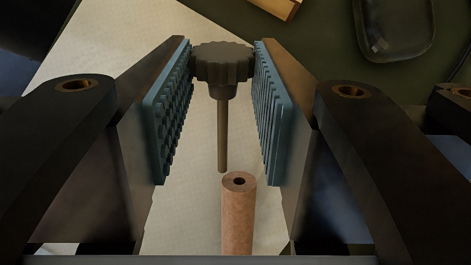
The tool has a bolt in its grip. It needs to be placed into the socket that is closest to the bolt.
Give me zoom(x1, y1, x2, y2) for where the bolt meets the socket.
zoom(150, 120, 250, 220)
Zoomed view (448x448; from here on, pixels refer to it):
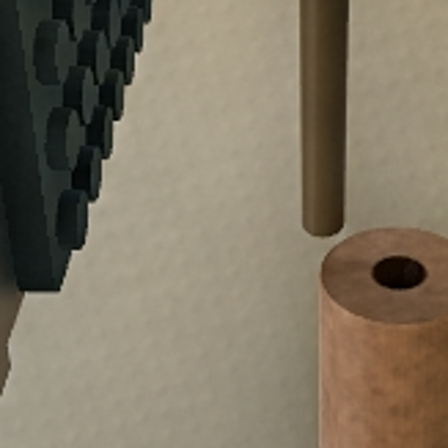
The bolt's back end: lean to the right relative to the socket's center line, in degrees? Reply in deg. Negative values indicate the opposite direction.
+0.5
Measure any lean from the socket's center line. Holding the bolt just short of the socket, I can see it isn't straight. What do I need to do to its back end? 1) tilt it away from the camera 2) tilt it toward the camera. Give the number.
1
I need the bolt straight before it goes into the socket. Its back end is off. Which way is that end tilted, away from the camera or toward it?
Toward the camera.
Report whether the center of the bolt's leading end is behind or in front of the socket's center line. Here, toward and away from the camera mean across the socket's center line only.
behind
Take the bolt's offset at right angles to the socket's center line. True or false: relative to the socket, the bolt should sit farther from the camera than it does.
False
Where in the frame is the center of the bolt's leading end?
(323, 224)
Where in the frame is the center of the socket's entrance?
(398, 272)
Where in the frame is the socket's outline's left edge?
(372, 272)
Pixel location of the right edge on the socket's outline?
(425, 273)
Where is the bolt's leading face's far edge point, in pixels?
(323, 209)
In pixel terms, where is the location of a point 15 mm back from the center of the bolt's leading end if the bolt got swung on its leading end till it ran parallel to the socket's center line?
(323, 106)
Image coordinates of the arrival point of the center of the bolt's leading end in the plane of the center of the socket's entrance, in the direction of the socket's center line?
(323, 259)
